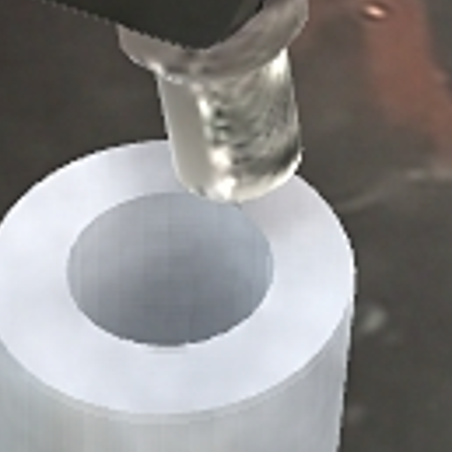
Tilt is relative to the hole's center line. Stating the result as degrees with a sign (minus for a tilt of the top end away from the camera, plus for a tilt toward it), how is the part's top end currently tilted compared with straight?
-6°
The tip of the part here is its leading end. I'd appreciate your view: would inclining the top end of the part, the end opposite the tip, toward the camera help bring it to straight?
Yes
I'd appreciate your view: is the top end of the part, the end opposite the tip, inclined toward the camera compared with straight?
No
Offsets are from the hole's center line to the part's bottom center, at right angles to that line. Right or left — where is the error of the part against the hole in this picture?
Right
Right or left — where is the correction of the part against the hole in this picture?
Left
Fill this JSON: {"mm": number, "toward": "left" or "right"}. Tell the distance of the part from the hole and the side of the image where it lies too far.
{"mm": 4.2, "toward": "right"}
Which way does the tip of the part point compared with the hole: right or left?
Right
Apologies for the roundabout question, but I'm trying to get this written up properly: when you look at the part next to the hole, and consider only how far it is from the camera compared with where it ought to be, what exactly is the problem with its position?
It's too far from the camera
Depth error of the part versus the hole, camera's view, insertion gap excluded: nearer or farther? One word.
farther
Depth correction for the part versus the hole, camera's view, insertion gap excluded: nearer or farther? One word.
nearer
